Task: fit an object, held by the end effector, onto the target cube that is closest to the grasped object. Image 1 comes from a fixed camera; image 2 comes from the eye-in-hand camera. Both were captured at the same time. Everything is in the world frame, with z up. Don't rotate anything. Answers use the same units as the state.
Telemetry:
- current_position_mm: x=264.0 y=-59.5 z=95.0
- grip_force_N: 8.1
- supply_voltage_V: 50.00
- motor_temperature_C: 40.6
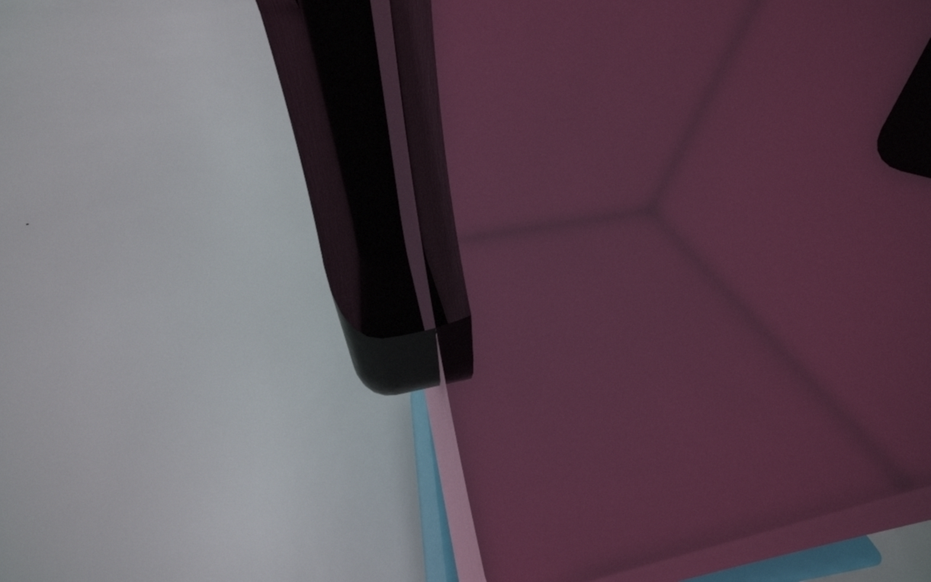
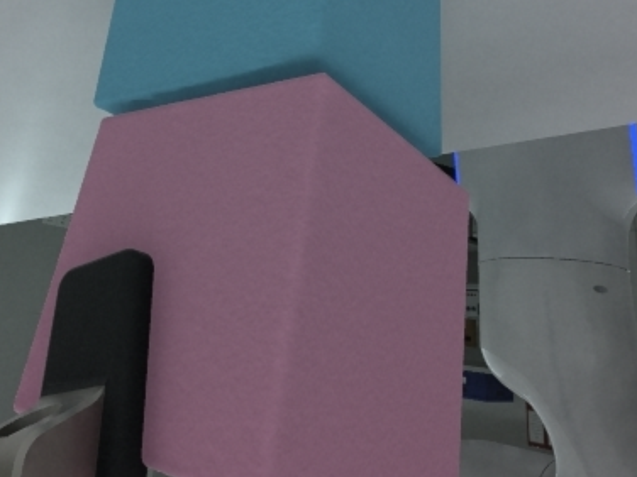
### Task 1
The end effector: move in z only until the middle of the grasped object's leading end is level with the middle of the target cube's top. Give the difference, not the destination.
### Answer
x=0.0 y=0.0 z=-5.7
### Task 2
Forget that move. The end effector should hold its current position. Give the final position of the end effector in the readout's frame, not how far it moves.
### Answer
x=264.0 y=-59.5 z=95.0
